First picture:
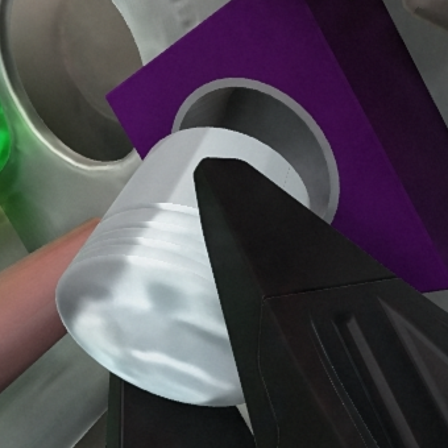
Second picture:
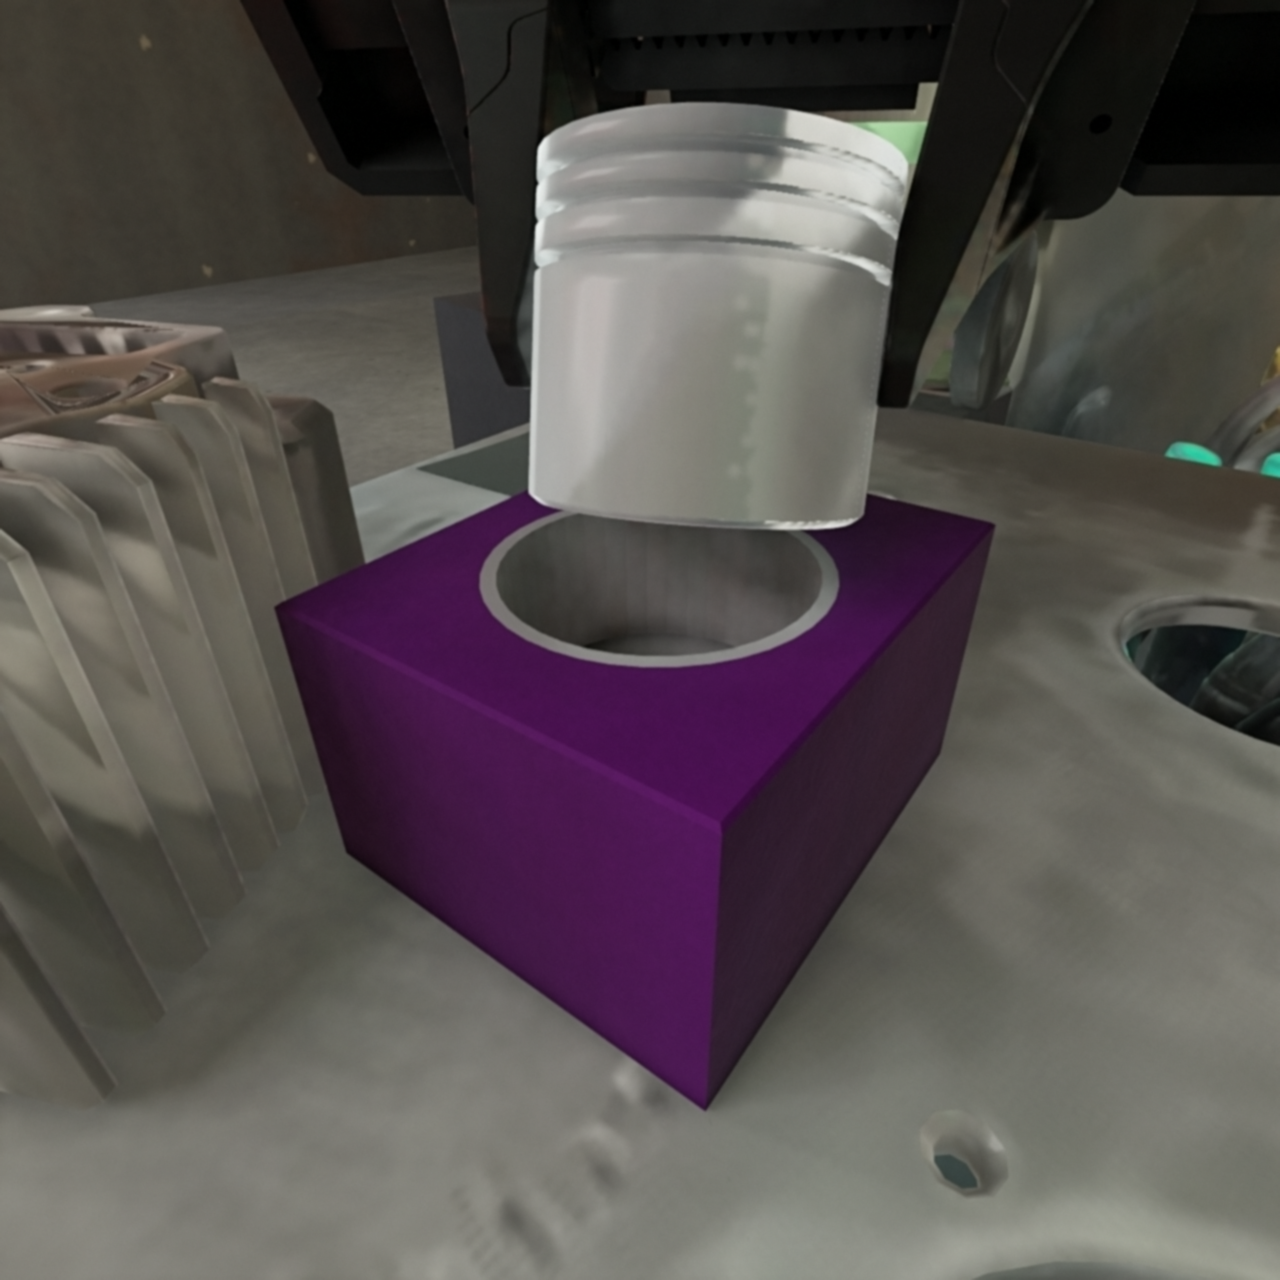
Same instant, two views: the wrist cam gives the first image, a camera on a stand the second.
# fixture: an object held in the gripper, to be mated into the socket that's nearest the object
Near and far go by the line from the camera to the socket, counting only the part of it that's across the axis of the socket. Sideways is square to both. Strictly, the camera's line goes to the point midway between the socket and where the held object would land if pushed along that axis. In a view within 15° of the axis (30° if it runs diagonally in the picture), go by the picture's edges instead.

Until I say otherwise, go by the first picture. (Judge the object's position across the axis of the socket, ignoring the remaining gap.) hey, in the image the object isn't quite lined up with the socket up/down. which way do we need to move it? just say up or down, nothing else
up

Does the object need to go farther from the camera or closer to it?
Closer to the camera, by 4.5 mm.

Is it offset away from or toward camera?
Away

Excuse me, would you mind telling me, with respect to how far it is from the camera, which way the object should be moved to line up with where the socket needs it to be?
Nearer the camera

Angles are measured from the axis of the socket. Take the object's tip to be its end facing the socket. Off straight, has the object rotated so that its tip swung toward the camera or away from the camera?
Away from the camera

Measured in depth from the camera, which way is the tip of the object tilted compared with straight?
Away from the camera

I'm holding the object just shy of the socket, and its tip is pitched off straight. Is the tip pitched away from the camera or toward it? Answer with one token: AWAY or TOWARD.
AWAY

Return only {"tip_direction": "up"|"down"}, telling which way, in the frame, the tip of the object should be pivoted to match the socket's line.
{"tip_direction": "down"}

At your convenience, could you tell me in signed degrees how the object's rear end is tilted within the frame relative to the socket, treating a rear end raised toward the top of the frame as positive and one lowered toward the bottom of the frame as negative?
-18°
